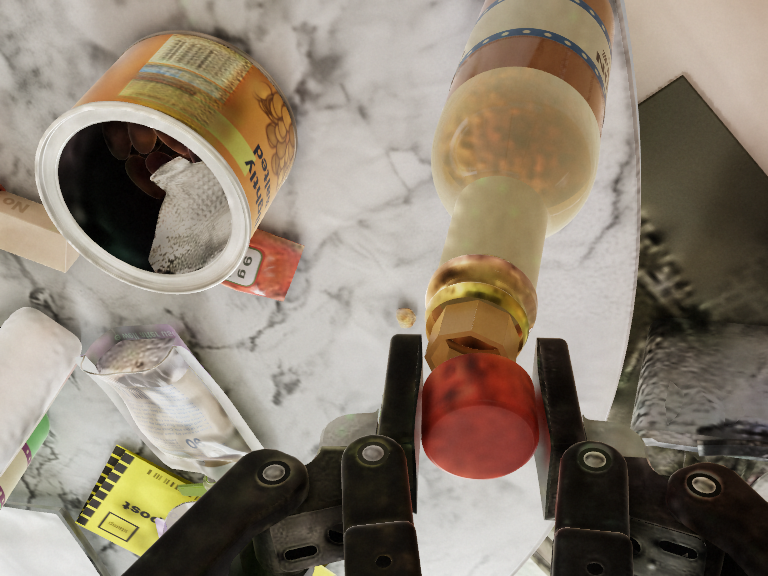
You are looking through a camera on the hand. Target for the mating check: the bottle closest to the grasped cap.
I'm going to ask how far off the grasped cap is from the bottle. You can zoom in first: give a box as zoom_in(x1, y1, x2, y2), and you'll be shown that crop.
zoom_in(370, 260, 580, 470)
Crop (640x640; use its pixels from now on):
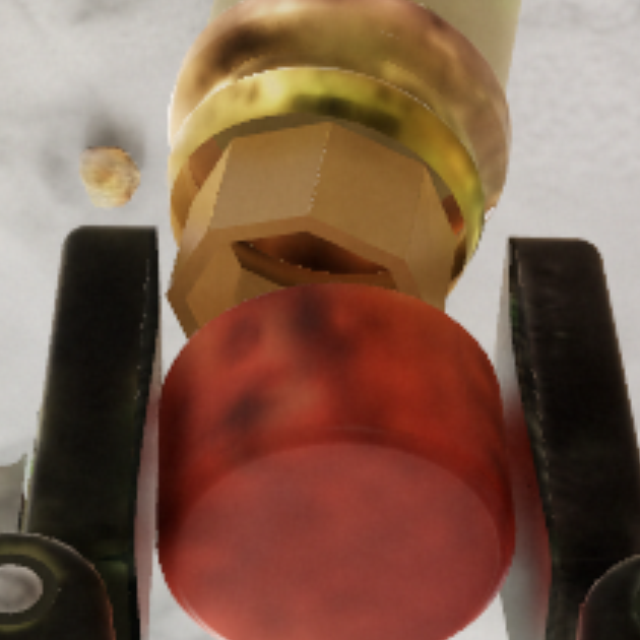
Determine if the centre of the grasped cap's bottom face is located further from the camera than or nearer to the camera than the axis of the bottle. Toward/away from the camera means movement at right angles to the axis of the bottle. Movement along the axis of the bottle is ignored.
further
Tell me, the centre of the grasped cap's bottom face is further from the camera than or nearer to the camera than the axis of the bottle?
further
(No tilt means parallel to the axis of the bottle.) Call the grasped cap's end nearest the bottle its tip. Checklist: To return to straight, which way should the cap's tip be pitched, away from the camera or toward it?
The tip should be pitched 3° toward the camera.
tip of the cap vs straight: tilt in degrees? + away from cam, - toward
+3°
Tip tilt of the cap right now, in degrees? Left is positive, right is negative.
+11°
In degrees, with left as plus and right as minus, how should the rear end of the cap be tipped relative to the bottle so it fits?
+11°
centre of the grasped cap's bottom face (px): (329, 410)
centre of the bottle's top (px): (300, 316)
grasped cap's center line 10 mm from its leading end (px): (336, 514)
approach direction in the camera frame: [0.23, -0.63, 0.74]
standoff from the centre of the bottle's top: 4.7 mm
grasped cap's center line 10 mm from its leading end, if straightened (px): (306, 515)
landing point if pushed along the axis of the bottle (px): (339, 363)
